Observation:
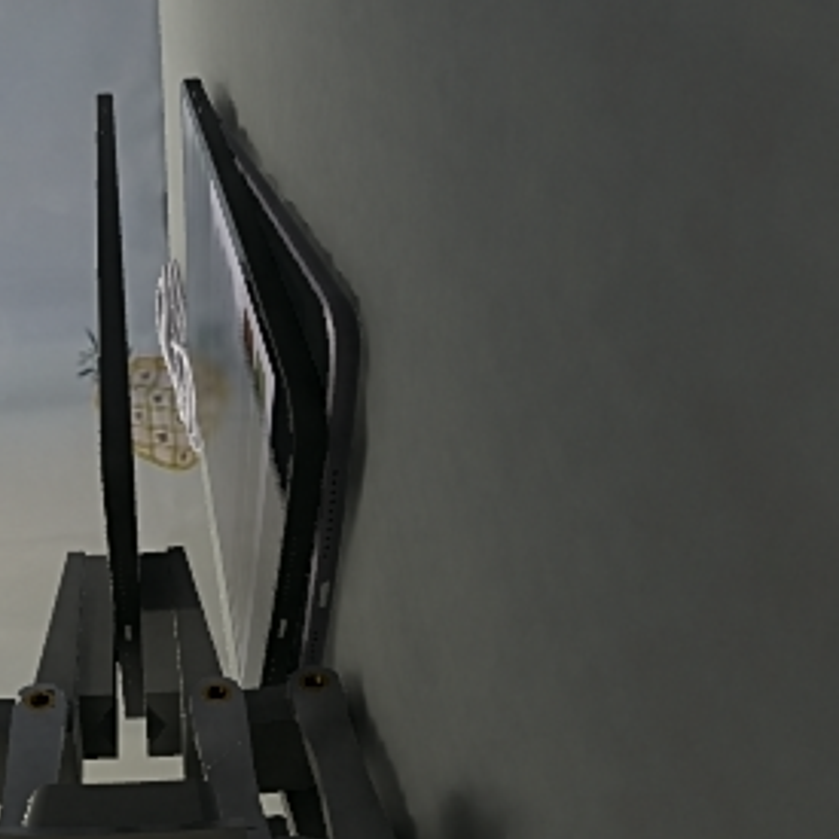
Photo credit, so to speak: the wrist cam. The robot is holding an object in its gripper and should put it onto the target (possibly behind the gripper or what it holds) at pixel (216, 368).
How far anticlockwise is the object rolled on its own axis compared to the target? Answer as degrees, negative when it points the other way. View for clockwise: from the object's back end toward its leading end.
-3
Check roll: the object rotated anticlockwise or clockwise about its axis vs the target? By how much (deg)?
Clockwise, 3 deg
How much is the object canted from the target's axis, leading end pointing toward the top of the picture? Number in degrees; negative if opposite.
-1
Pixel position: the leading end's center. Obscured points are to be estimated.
x=129, y=377
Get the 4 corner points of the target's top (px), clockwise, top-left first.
x=179, y=69, x=297, y=418, x=249, y=747, x=187, y=350
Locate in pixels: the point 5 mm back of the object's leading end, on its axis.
x=114, y=377
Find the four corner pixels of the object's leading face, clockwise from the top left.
x=112, y=83, x=127, y=345, x=134, y=457, x=146, y=729
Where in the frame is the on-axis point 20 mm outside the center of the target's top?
x=153, y=373
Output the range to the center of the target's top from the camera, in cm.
25.0 cm
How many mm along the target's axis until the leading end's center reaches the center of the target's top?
27.4 mm
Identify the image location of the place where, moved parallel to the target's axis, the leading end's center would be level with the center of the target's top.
x=211, y=370
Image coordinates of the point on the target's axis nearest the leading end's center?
x=129, y=375
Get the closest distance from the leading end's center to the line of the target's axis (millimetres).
16.5 mm
